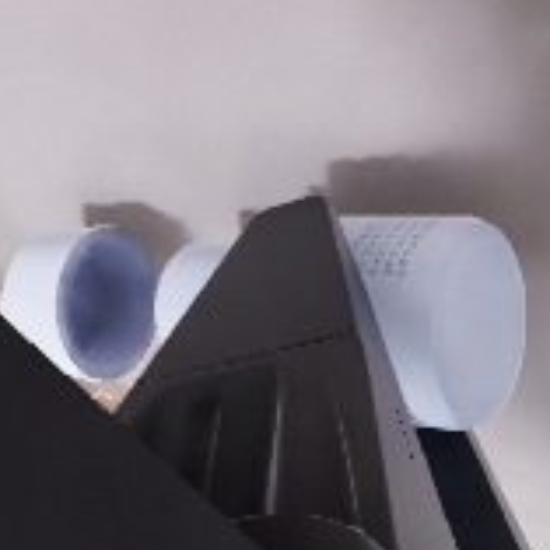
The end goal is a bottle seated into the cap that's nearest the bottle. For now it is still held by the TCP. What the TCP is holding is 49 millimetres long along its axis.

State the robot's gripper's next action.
Swing the bottle's rear end 4 degrees to the far side, pivoting on its leading end. Then push it straight in.
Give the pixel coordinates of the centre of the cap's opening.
(110, 302)
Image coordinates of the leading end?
(199, 304)
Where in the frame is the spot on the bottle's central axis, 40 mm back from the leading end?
(428, 319)
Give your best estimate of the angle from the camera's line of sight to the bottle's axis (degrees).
48 degrees
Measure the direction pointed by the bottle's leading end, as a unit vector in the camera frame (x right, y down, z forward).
[-0.80, 0.03, 0.59]
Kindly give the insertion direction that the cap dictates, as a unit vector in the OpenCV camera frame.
[-0.85, 0.06, 0.53]
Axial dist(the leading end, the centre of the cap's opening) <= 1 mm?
no
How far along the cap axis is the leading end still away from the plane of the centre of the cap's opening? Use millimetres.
17.8 mm
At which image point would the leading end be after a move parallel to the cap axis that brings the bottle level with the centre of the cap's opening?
(111, 302)
